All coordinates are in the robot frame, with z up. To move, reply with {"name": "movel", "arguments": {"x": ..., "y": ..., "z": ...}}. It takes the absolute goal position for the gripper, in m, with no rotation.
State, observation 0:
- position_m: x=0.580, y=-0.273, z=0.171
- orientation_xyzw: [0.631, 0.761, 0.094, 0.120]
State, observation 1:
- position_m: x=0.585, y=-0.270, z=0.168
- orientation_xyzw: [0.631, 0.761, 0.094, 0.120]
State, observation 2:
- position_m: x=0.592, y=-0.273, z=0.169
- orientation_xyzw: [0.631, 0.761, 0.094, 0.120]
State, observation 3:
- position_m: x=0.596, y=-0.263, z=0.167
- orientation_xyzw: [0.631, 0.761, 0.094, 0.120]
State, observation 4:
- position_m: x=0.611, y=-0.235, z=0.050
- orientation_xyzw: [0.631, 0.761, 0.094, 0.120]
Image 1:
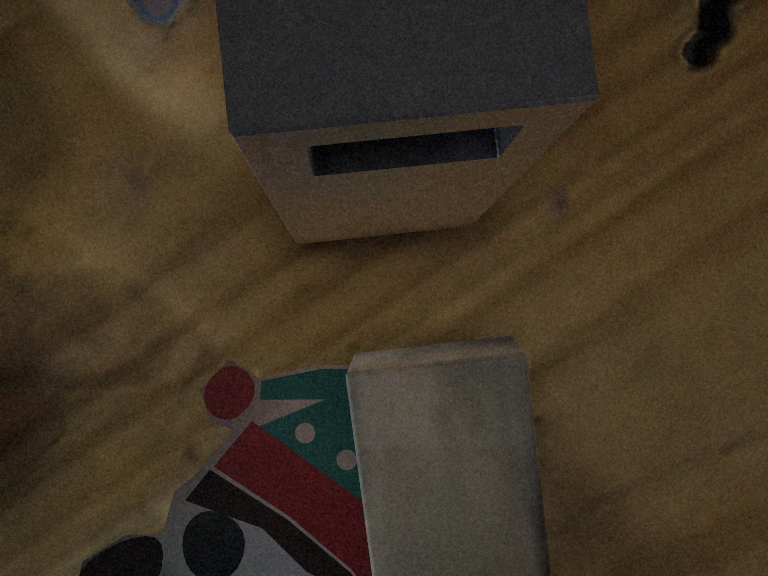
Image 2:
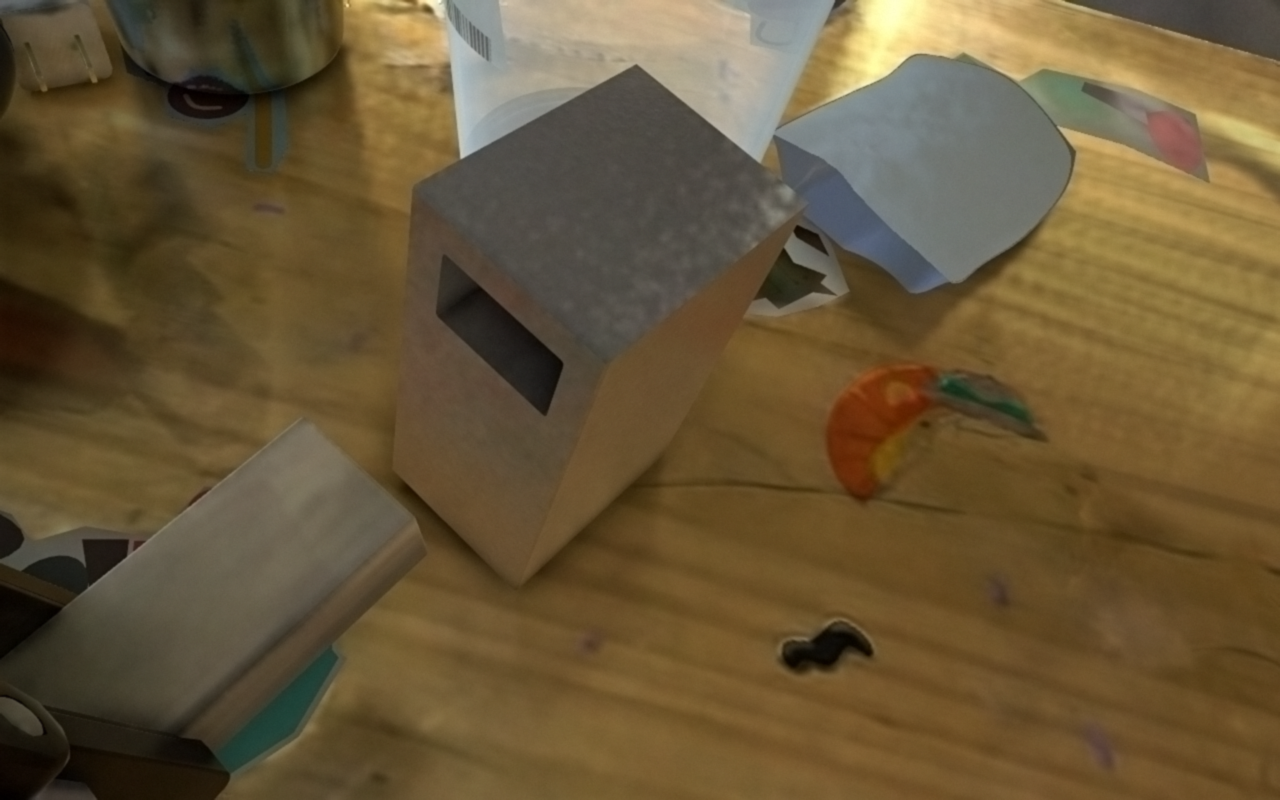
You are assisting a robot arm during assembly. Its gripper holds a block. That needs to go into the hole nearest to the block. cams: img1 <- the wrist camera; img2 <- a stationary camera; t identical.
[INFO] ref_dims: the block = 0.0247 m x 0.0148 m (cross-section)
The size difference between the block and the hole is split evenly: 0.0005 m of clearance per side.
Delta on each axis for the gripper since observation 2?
x=0.019, y=0.038, z=-0.119

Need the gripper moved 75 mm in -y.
{"name": "movel", "arguments": {"x": 0.611, "y": -0.310, "z": 0.050}}
